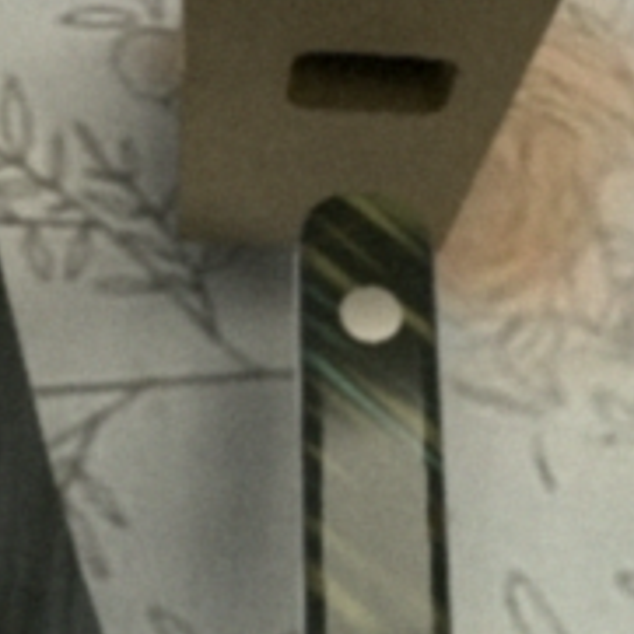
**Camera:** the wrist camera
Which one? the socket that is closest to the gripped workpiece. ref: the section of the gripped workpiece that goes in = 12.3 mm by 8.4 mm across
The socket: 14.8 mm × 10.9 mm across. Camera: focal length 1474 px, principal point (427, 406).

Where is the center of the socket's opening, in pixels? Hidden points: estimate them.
(371, 84)
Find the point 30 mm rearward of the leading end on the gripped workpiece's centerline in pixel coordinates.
(371, 515)
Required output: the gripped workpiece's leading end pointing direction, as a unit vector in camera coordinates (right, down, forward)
[-0.05, -0.92, 0.40]
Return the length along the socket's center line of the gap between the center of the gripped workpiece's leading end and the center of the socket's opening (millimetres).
9.1 mm
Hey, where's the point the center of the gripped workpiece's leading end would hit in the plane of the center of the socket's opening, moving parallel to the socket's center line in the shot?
(360, 120)
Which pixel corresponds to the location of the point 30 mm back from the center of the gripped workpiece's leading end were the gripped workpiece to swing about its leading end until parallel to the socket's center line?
(366, 527)
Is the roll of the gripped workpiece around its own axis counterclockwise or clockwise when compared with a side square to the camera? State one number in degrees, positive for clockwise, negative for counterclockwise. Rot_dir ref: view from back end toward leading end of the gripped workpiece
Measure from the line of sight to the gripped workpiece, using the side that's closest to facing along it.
+7
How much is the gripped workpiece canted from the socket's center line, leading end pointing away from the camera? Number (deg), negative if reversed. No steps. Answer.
+8
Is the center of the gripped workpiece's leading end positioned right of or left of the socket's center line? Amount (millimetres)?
Left, 1.1 mm
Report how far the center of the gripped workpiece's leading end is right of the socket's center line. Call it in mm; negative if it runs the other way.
-1.1
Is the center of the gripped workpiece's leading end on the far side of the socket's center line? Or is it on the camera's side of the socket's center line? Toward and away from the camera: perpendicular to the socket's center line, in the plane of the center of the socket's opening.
Far side
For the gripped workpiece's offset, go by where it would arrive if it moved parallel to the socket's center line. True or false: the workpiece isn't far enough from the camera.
False
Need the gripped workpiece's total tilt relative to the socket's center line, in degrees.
8 deg
